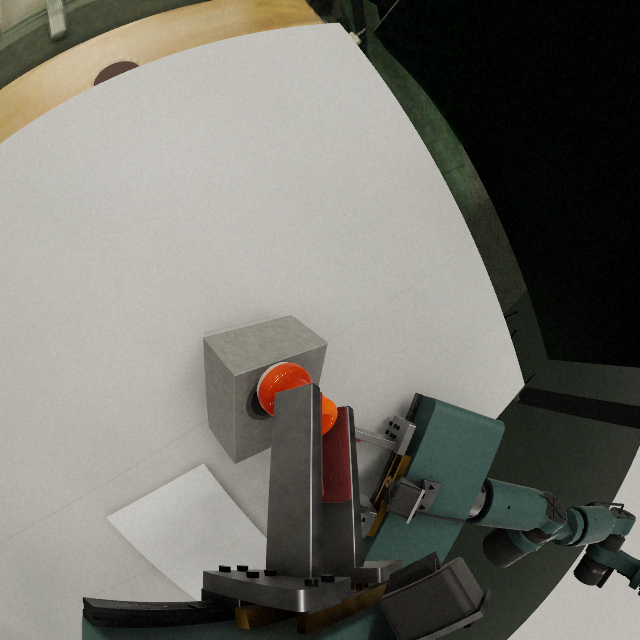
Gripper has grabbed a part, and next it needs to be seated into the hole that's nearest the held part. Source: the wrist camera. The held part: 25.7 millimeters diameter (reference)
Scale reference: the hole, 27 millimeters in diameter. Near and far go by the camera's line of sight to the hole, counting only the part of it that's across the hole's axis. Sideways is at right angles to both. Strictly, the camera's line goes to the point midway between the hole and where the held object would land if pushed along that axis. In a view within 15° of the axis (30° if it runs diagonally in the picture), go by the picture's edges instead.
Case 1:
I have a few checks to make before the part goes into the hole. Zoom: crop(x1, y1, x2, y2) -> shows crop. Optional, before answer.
crop(220, 300, 380, 460)
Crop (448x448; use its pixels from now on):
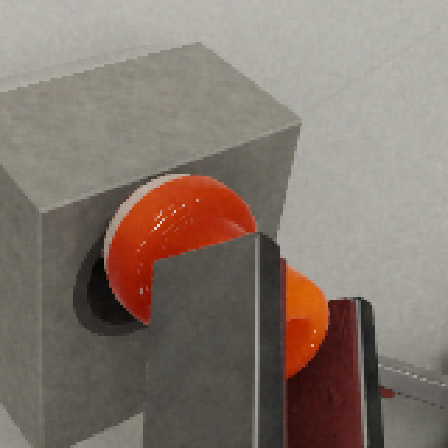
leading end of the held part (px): (158, 231)
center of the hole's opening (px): (151, 265)
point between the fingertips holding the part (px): (270, 289)
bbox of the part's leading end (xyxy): [100, 172, 212, 288]
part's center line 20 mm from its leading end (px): (227, 290)
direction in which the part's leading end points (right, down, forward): [-0.62, -0.31, 0.72]
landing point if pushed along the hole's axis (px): (145, 219)
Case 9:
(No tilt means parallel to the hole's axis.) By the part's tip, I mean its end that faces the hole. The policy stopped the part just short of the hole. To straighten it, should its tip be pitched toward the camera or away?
Its tip should be pitched toward the camera.
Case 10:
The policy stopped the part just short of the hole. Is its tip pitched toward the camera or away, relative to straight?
Its tip is pitched away from the camera.
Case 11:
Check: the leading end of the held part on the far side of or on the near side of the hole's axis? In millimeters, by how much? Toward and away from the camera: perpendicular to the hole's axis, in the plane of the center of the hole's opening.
11.0 mm to the near side
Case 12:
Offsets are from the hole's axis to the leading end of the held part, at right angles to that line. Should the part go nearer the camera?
No
